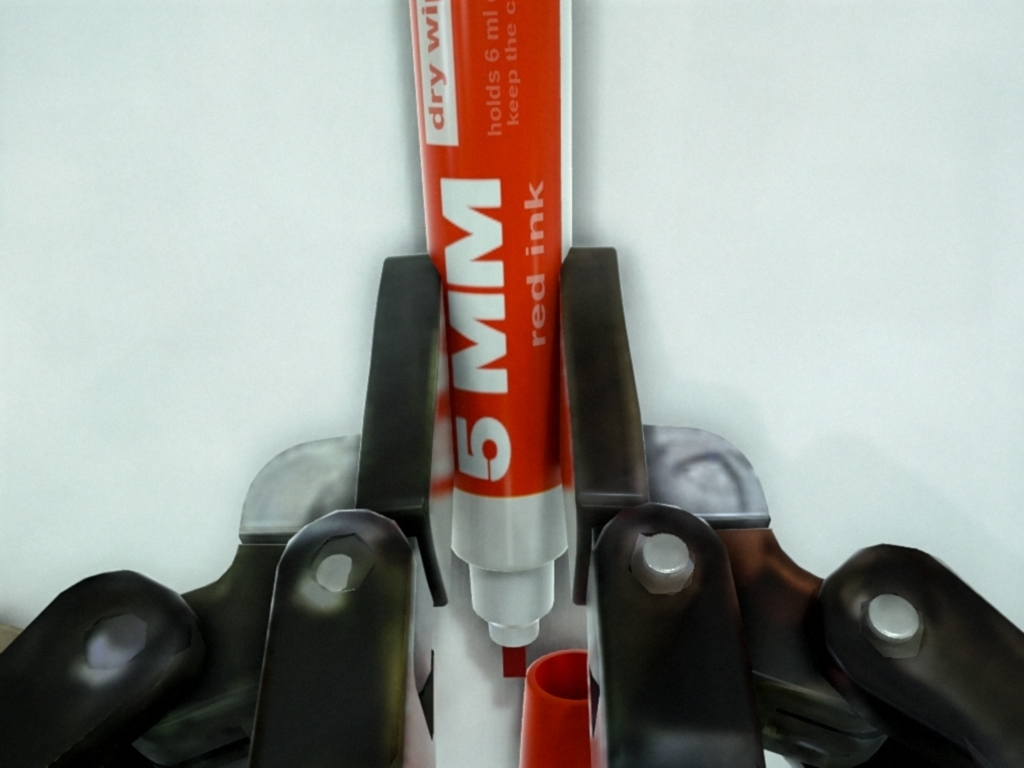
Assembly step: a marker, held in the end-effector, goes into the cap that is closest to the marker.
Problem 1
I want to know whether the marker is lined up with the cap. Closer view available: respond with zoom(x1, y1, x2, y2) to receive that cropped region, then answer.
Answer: zoom(350, 380, 700, 730)
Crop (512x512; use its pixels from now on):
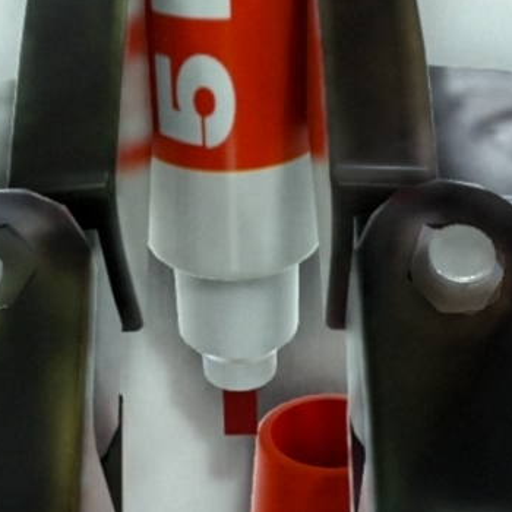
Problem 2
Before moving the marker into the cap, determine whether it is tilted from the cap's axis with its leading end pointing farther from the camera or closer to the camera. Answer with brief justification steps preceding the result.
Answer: If it were straight, the marker would be seen about 58° from end-on
It's seen about 53° from end-on
Its rear end leans 58 - 53 = 5° closer to the camera, so its leading end points farther from the camera
Answer: farther
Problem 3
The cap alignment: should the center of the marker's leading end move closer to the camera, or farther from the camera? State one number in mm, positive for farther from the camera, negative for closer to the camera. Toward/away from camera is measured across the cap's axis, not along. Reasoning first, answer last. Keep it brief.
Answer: Leading end at [241, 425], cap at [331, 432]
Gap along the axis ≈ 3.2 mm
Pushed straight in, it lands at [242, 454]
Its miss has a component of 21.1 px closer to the camera
Scale that way ≈ 5.84 px/mm
Offset = 21.1 / 5.84 = 3.6 mm
Answer: +3.6
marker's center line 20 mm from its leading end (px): [234, 242]
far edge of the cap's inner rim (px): [328, 399]
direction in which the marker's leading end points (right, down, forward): [0.03, 0.94, 0.34]
